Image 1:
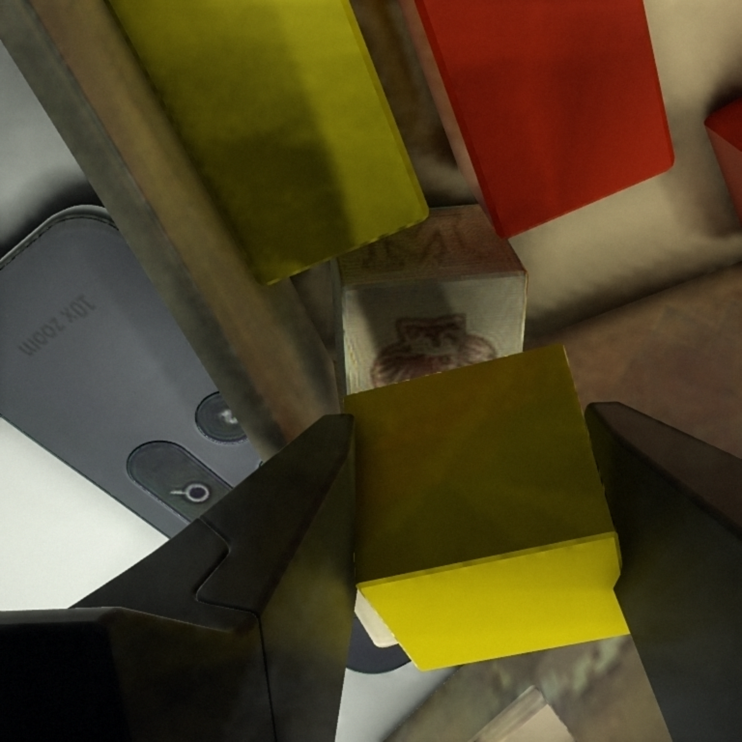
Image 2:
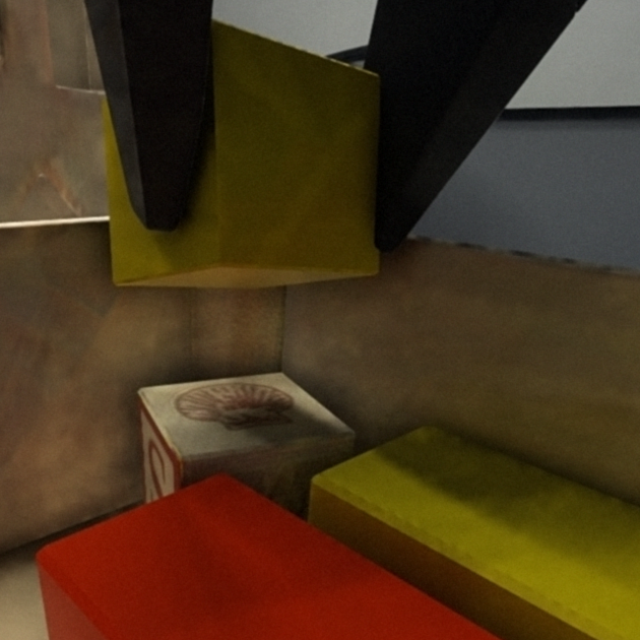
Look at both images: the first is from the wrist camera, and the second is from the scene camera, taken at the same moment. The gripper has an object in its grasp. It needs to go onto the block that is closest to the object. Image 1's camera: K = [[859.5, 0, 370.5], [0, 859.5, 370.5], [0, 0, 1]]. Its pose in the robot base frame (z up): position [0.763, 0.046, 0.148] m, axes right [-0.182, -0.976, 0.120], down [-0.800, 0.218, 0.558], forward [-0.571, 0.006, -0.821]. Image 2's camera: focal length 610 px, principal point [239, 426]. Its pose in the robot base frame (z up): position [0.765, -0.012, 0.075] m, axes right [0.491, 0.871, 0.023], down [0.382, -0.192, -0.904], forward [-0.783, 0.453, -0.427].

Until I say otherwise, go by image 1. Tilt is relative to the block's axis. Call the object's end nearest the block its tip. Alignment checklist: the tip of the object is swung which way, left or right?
right
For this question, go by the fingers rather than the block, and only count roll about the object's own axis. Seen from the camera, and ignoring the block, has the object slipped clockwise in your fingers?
No
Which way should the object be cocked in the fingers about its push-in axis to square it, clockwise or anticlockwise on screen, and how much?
clockwise, 14°
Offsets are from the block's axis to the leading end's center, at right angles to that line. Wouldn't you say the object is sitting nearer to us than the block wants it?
Yes
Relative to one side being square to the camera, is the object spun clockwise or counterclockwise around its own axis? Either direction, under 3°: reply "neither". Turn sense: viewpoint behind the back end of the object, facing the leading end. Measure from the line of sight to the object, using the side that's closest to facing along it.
counterclockwise
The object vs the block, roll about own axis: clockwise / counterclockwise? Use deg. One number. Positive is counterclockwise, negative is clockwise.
+17
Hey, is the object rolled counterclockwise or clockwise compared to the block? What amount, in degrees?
17° counterclockwise
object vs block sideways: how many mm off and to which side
1.8 mm, right
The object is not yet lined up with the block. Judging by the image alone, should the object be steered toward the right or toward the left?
Toward the left
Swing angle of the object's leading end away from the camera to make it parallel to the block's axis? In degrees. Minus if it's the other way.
+15
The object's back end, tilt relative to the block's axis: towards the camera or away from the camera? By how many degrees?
15° away
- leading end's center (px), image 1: [472, 428]
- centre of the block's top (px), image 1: [435, 358]
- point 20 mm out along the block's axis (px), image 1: [460, 434]
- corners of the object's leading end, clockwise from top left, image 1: [341, 393], [562, 339], [585, 459], [400, 499]
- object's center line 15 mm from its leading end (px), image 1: [489, 523]
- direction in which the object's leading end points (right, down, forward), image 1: [-0.07, -0.77, 0.63]
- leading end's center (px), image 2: [242, 279]
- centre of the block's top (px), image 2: [239, 407]
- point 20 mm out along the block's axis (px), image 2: [242, 290]
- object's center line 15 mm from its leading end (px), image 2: [239, 175]
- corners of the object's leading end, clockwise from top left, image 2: [111, 285], [219, 266], [380, 274], [256, 288]
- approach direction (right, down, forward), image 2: [-0.02, 0.90, 0.43]
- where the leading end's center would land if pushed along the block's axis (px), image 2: [238, 414]
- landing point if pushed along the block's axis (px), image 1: [442, 344]
